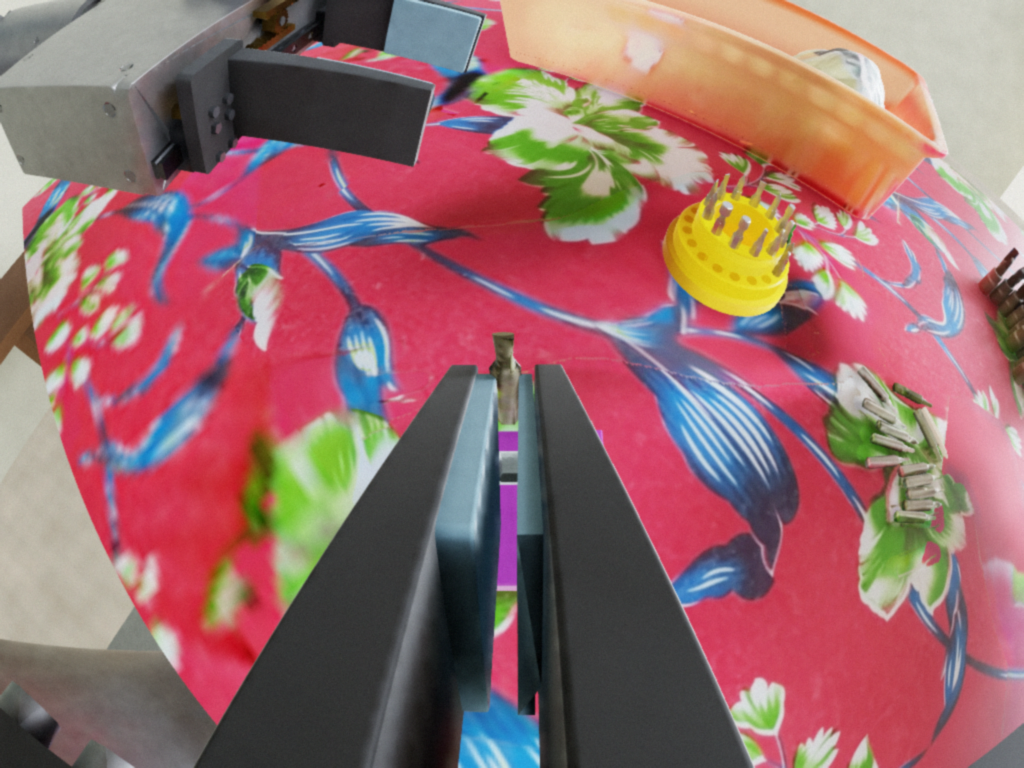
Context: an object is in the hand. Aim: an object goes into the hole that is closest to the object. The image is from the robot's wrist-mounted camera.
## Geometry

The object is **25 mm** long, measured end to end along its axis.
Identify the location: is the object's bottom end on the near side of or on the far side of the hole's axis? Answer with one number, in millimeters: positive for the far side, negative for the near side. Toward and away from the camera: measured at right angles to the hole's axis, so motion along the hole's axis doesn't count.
+4.2

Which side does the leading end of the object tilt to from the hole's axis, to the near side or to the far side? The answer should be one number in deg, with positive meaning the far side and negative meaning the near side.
-1.7

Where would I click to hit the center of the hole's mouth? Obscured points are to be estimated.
[509, 467]

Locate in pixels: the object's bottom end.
[508, 416]

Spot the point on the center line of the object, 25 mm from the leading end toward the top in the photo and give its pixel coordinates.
[503, 333]

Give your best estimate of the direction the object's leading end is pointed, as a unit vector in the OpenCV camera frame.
[0.02, 0.49, 0.87]

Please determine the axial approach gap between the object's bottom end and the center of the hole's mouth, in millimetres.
17.3 mm

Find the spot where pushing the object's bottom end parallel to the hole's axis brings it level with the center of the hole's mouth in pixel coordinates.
[509, 448]
